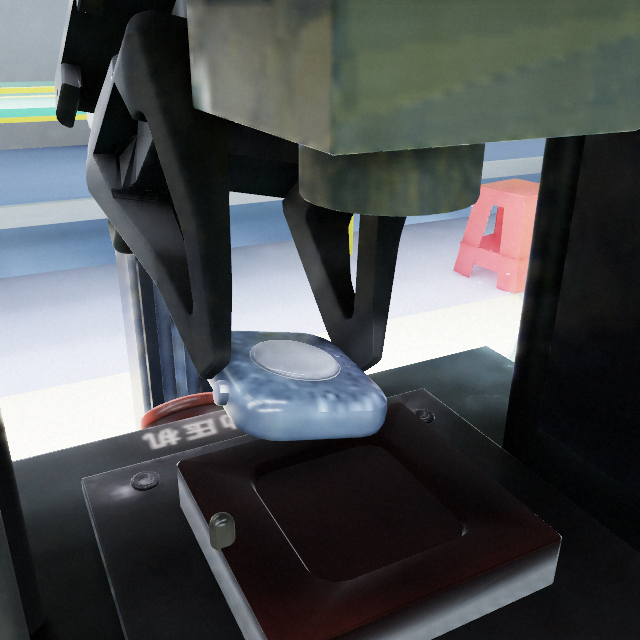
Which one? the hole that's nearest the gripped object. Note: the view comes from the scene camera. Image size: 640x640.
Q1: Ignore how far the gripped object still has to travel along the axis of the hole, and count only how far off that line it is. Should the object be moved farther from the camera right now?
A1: Yes
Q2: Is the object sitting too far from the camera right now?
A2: No
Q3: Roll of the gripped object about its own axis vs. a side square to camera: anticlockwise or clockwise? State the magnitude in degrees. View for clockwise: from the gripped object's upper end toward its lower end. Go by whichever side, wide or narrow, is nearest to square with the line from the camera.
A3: 27° anticlockwise
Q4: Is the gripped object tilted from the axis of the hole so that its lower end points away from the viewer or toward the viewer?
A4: toward
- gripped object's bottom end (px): [287, 396]
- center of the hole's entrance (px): [355, 496]
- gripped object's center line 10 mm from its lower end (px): [294, 361]
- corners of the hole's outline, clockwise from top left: [240, 468], [379, 428], [484, 527], [320, 591]
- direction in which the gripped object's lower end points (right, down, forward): [-0.20, 0.93, 0.32]
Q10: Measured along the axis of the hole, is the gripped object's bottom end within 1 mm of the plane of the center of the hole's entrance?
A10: no
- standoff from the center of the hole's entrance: 32 mm
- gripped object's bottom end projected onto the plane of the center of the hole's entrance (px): [288, 499]
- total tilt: 12°
